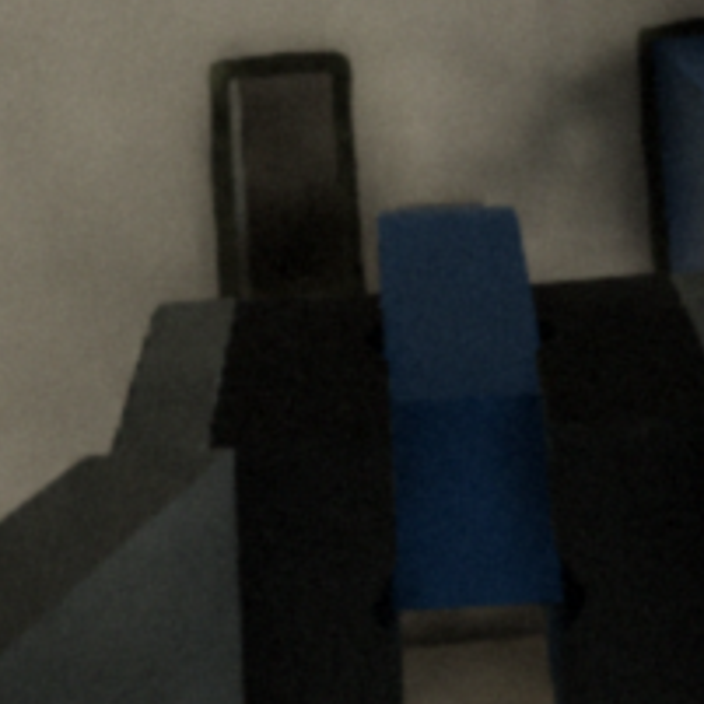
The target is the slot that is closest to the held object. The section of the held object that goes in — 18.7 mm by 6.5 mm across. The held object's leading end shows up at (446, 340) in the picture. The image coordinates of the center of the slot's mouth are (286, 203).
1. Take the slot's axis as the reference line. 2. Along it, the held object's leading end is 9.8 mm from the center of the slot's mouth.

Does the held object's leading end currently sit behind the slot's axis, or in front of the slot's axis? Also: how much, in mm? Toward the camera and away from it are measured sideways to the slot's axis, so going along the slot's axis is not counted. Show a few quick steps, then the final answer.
Leading end at (446, 340), slot at (286, 203)
Gap along the axis ≈ 9.8 mm
Pushed straight in, it lands at (438, 281)
Its miss has a component of 81.2 px away from the viewer
Scale that way ≈ 12.81 px/mm
Offset = 81.2 / 12.81 = 6.3 mm
Answer: behind, 6.3 mm

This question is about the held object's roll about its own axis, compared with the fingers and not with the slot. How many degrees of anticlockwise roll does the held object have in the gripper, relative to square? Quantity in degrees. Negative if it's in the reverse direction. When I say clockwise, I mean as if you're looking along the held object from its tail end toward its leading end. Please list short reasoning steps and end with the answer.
Across its leading end, its midline runs from (402, 342) to (490, 337)
Square in the fingers, that would run from (402, 343) to (490, 337)
So it's rolled about 0°
Answer: 0

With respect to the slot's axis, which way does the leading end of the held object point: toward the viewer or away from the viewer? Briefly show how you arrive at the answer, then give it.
If it were straight, the held object would be seen about 25° from end-on
It's seen about 16° from end-on
Its tail end leans 25 - 16 = 9° toward the viewer, so its leading end points away from the viewer
Answer: away

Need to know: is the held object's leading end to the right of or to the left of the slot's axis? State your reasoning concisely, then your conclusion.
Leading end at (446, 340), slot at (286, 203)
Gap along the axis ≈ 9.8 mm
Pushed straight in, it lands at (438, 281)
Its miss has a component of 151.4 px to the right
Scale that way ≈ 12.28 px/mm
Offset = 151.4 / 12.28 = 12.3 mm
Answer: right
